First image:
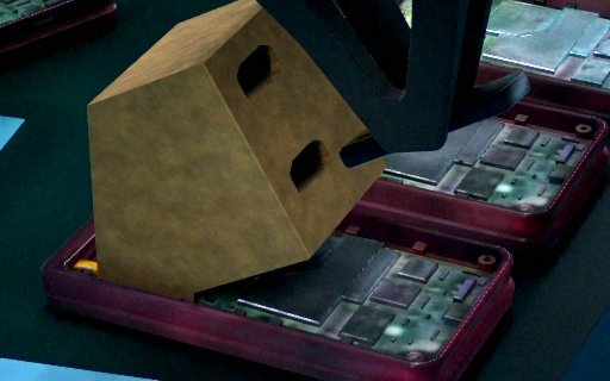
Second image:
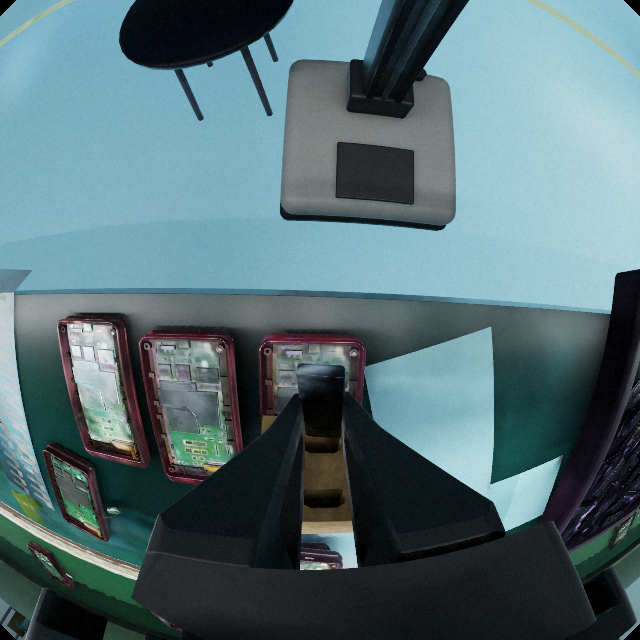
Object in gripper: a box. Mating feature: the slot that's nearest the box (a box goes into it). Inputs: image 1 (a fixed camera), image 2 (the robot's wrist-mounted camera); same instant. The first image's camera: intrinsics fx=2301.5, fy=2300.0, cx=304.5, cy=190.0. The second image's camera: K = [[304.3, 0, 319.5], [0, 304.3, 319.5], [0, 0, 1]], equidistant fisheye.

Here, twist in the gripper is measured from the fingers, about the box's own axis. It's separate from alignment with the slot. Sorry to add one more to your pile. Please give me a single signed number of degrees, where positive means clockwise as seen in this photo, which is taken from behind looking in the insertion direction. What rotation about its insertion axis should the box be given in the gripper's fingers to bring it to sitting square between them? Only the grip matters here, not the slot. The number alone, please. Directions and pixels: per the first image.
-7
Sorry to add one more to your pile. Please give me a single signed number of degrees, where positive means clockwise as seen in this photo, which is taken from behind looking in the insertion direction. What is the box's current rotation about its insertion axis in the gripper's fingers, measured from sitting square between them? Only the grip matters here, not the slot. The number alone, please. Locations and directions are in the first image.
7
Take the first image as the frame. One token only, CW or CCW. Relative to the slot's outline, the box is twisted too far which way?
CW
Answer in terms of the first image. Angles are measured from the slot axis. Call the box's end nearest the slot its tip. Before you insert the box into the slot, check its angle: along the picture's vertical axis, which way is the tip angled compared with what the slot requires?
Down
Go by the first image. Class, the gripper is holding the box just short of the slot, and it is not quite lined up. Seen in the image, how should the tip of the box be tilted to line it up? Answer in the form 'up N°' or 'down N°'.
up 2°
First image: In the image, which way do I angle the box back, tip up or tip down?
Tip up
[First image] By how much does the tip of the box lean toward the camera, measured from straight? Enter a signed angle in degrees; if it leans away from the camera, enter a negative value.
3°
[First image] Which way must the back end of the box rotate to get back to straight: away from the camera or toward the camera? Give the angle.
Toward the camera, 3°
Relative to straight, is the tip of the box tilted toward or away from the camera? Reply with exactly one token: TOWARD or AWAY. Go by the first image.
TOWARD
